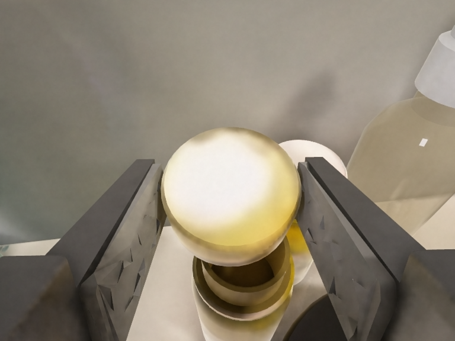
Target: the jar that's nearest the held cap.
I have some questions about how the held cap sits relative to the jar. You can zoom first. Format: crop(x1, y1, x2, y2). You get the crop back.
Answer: crop(100, 121, 320, 341)
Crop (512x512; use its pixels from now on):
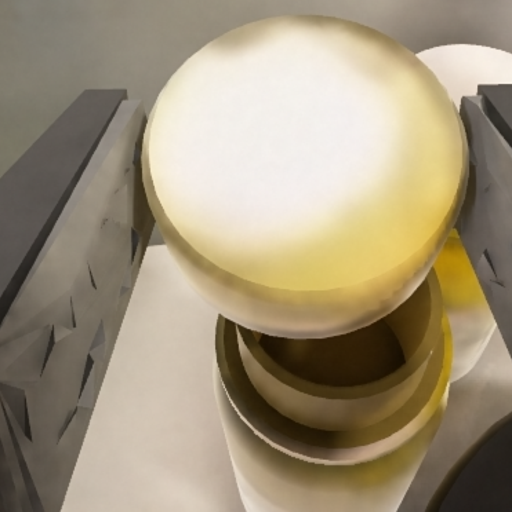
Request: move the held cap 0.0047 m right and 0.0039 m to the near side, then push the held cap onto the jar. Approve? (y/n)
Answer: No. Swing the held cap's tail end 12.7 deg to the far side, pivoting on its leading end. Then make that move, and push it straight on.
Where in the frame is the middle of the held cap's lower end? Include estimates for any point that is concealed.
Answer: [303, 196]
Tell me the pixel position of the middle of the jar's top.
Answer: [337, 292]
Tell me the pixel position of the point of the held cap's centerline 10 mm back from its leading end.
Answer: [304, 156]
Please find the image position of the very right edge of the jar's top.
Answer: [443, 299]
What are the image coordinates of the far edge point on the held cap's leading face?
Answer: [312, 80]
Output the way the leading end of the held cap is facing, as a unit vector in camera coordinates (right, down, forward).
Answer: [-0.01, 0.51, 0.86]
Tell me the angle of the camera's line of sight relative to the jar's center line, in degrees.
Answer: 27.9 deg
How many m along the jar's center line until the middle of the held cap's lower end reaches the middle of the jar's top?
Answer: 0.0145 m
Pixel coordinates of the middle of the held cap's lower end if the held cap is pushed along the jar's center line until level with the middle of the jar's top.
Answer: [302, 262]
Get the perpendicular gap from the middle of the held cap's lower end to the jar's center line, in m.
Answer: 0.0061 m
